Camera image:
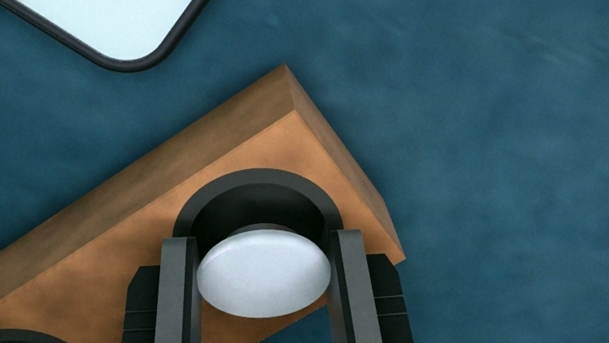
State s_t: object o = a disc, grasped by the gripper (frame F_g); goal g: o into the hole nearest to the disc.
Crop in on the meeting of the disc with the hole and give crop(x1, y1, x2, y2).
crop(110, 93, 360, 343)
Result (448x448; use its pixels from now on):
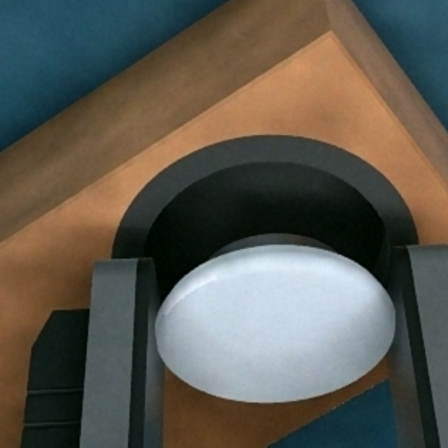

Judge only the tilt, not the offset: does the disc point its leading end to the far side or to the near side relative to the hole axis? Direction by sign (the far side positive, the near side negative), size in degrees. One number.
-15.5

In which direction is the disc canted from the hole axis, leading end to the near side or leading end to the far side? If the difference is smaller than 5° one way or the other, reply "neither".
near side

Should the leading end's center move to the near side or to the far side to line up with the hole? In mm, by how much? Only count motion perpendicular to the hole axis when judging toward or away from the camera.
far side, 2 mm
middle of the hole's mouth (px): (267, 267)
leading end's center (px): (273, 281)
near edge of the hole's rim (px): (257, 161)
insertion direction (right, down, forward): [-0.11, -0.50, 0.86]
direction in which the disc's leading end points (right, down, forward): [-0.09, -0.72, 0.69]
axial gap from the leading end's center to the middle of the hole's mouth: 5 mm
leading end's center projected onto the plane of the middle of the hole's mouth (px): (271, 257)
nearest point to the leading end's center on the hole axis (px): (269, 292)
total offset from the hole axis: 2 mm
